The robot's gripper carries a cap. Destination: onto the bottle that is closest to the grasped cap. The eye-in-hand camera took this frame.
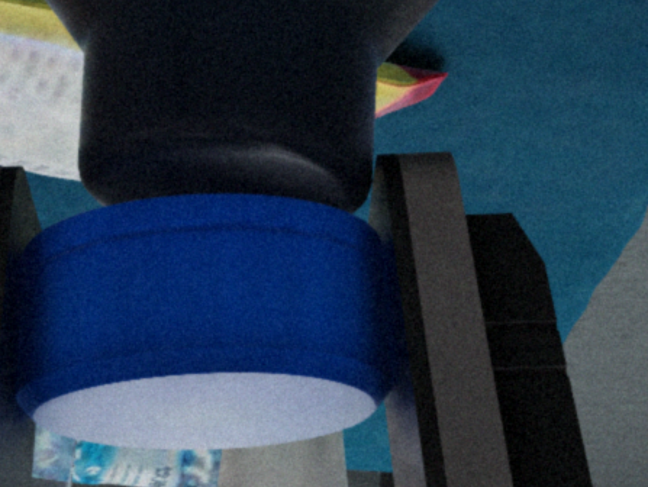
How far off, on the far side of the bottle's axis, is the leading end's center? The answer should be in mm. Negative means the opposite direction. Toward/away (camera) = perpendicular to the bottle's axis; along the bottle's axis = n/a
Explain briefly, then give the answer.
Leading end at (201, 255), bottle at (223, 196)
Gap along the axis ≈ 3.7 mm
Pushed straight on, it lands at (203, 218)
Its miss has a component of 22.7 px further from the camera
Scale that way ≈ 3.73 px/mm
Offset = 22.7 / 3.73 = 6.1 mm
=> 6.1

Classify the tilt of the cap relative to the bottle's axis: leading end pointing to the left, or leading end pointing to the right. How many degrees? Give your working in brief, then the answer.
Leading end at (201, 255)
10 mm back along its center line: (205, 360)
If it were straight, that would be at (195, 360)
The difference has a component of 10.0 px to the right
At about 10.85 px/mm, that's 10.0 / 10.85 = 0.9 mm
Its back end leans asin(0.9 / 10) = 5° that way, so its leading end points to the left
=> 5° left

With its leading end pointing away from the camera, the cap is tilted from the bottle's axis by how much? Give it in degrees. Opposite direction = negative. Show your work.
If it were straight, the cap would be seen about 71° from end-on
It's seen about 71° from end-on
Its back end leans 71 - 71 = 0°
=> 0

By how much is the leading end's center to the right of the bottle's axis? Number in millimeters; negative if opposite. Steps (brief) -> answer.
Leading end at (201, 255), bottle at (223, 196)
Gap along the axis ≈ 3.7 mm
Pushed straight on, it lands at (203, 218)
Its miss has a component of 18.5 px to the left
Scale that way ≈ 10.44 px/mm
Offset = 18.5 / 10.44 = 1.8 mm
=> -1.8
